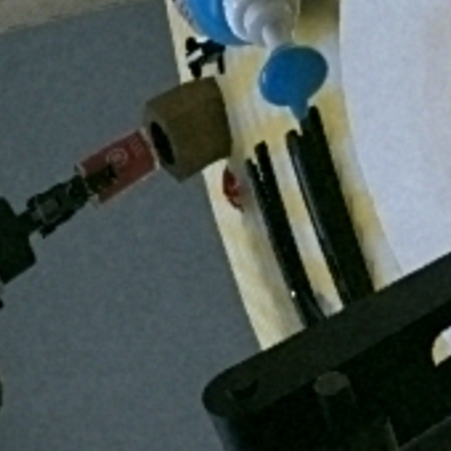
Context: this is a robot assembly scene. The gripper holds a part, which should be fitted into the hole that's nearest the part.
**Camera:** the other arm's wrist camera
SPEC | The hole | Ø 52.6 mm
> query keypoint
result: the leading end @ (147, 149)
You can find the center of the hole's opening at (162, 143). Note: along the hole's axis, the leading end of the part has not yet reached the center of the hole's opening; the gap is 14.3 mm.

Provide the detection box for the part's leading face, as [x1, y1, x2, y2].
[136, 128, 159, 170]
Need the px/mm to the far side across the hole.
0.3
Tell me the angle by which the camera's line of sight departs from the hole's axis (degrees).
71
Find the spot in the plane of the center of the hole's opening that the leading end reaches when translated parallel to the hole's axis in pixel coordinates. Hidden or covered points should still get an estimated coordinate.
(157, 143)
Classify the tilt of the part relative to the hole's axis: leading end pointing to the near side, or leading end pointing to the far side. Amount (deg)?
1° to the near side
